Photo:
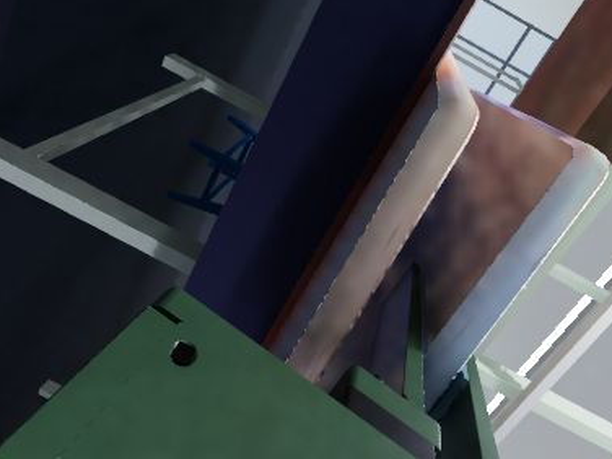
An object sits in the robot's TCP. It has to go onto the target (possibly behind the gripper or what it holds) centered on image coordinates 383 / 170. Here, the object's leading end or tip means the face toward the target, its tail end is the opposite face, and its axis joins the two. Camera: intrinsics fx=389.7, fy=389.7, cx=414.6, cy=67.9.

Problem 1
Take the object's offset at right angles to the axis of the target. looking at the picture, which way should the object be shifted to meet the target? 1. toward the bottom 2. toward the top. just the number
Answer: 2

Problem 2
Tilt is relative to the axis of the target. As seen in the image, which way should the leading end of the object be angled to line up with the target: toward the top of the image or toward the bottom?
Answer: bottom

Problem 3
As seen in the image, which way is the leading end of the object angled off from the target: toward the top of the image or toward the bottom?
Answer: top
